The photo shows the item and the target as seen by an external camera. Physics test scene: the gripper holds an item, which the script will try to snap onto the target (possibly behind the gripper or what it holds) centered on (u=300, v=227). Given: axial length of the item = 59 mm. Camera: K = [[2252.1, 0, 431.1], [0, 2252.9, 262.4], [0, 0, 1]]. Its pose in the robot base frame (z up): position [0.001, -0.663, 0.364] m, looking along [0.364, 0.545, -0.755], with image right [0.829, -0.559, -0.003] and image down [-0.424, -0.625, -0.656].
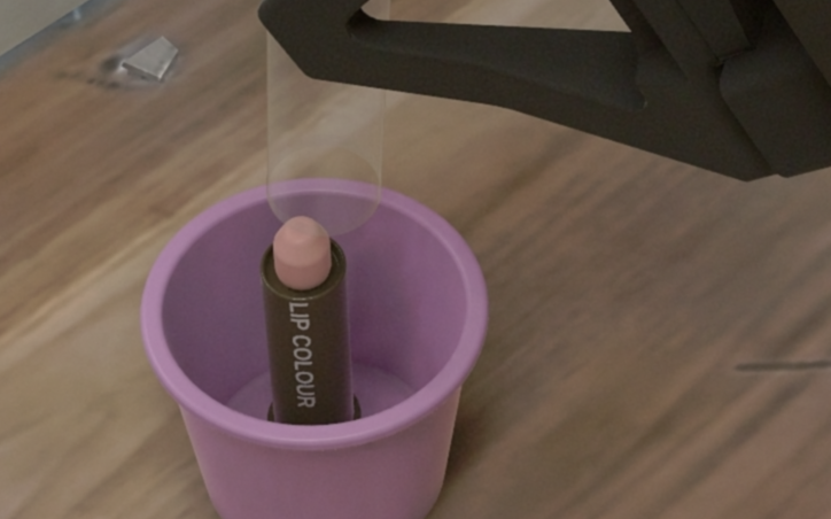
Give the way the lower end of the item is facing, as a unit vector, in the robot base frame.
[-0.04, 0.05, -1.00]
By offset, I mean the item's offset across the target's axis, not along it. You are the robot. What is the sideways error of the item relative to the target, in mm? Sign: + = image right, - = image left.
+4.4 mm
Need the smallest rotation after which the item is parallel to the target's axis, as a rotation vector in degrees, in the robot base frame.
[-3, -2, 0]
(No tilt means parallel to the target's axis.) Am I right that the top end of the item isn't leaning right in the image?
No
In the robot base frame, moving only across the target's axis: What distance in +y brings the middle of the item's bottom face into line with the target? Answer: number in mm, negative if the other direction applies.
+5.6
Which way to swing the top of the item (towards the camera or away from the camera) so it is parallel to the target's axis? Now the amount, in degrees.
away, 1°
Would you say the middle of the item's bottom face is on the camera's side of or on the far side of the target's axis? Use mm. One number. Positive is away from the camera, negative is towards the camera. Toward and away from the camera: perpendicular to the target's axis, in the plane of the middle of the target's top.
-3.9
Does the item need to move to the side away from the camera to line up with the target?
Yes
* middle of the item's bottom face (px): (324, 190)
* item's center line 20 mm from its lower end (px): (326, 106)
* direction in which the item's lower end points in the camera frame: [-0.05, 0.64, 0.77]
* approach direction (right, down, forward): [0.00, 0.66, 0.76]
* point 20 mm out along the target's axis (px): (294, 146)
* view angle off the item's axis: 42°
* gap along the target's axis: 13.2 mm
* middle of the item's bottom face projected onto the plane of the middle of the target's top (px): (327, 242)
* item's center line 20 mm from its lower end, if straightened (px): (319, 105)
